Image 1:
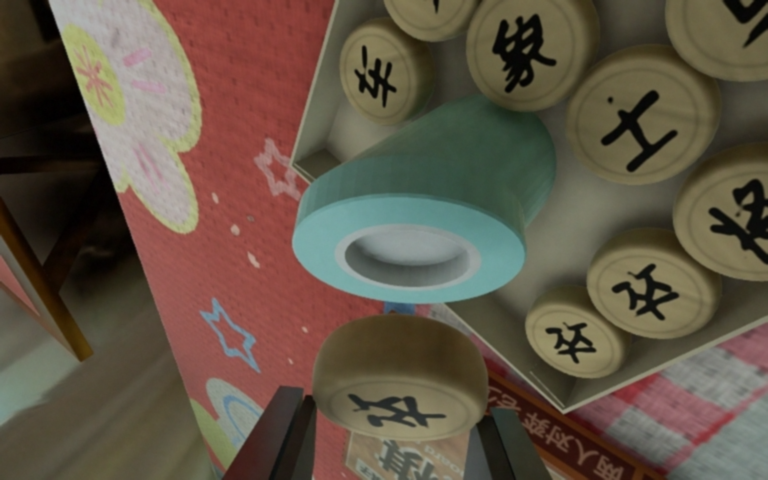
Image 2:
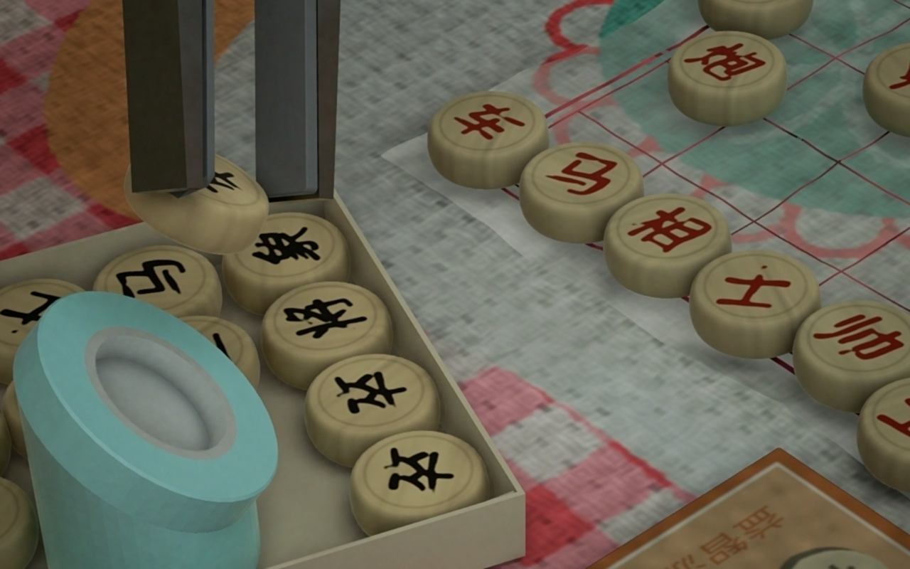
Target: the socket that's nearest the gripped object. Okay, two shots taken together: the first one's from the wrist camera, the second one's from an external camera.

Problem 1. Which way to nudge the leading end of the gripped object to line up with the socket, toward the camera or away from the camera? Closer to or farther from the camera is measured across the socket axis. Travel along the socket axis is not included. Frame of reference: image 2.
Toward
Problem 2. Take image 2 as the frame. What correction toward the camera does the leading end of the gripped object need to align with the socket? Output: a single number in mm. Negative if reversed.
11.0
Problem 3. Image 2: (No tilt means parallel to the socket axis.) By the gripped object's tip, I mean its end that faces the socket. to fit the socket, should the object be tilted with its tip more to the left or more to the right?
left
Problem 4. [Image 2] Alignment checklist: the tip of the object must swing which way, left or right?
left
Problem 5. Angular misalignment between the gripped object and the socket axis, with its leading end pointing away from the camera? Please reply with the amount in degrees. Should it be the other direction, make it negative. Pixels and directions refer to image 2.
-7
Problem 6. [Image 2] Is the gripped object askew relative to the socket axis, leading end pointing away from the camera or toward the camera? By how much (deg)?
7° toward
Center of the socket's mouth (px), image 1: [407, 261]
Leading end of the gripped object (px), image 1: [401, 351]
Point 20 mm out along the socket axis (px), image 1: [402, 342]
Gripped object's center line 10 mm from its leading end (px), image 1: [397, 407]
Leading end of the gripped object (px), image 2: [184, 221]
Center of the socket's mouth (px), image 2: [161, 392]
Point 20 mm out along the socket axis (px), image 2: [215, 324]
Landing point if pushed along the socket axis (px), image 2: [110, 316]
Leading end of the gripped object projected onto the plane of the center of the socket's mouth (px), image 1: [409, 217]
